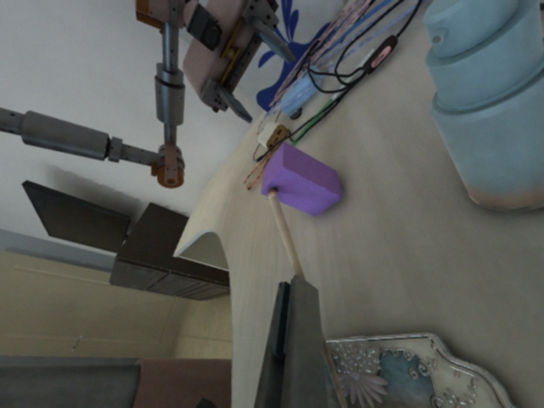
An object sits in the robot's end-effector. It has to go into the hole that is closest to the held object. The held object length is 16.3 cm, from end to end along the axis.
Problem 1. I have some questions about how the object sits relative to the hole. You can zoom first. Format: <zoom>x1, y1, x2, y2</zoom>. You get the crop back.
<zoom>220, 140, 320, 240</zoom>
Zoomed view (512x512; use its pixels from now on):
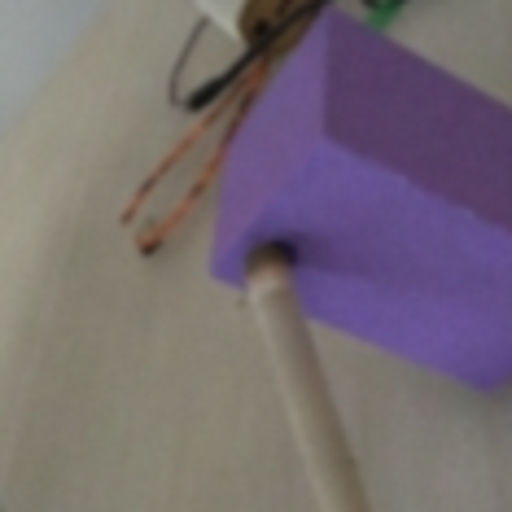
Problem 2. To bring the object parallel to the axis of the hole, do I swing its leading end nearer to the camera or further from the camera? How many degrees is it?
further, 4 degrees
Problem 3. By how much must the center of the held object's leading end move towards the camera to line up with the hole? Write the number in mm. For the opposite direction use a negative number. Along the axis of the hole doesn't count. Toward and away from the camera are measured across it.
-3
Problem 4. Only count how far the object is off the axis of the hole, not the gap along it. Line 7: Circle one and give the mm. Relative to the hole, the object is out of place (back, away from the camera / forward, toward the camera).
Forward, toward the camera, 3 mm
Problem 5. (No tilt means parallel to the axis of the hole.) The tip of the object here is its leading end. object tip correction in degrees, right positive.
19
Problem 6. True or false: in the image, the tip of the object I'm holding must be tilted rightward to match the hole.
True
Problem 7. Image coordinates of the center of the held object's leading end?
(259, 250)
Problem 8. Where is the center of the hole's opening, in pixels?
(275, 258)
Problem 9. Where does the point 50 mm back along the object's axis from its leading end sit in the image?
(332, 466)
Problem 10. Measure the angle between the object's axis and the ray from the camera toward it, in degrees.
53 degrees
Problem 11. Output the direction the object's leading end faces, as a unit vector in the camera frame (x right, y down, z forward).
[-0.26, -0.81, 0.53]
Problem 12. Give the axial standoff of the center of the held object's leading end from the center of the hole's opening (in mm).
1 mm
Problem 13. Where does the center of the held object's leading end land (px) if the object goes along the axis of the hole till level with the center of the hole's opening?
(259, 246)
